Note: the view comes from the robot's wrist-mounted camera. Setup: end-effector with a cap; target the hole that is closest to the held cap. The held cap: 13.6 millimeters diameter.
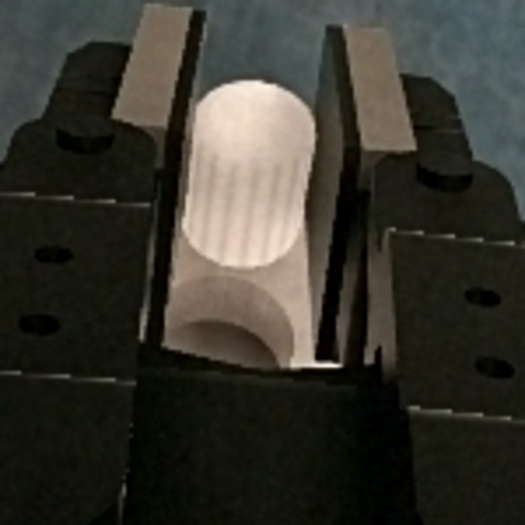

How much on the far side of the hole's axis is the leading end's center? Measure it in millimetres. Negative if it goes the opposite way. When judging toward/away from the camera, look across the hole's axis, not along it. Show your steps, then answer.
Leading end at (239, 228), hole at (220, 339)
Gap along the axis ≈ 19.0 mm
Pushed straight in, it lands at (223, 312)
Its miss has a component of 26.7 px away from the camera
Scale that way ≈ 7.03 px/mm
Offset = 26.7 / 7.03 = 3.8 mm
So: 3.8

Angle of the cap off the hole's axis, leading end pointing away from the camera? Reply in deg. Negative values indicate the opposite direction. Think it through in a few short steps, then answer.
If it were straight, the cap would be seen about 34° from end-on
It's seen about 41° from end-on
Its tail end leans 41 - 34 = 7° away from the camera, so its leading end points towards the camera
So: -7

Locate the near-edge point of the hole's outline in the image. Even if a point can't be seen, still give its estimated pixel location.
(208, 406)

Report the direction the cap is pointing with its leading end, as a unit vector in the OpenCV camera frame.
[-0.14, 0.72, 0.68]

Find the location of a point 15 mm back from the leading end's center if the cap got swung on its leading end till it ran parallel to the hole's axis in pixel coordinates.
(253, 151)
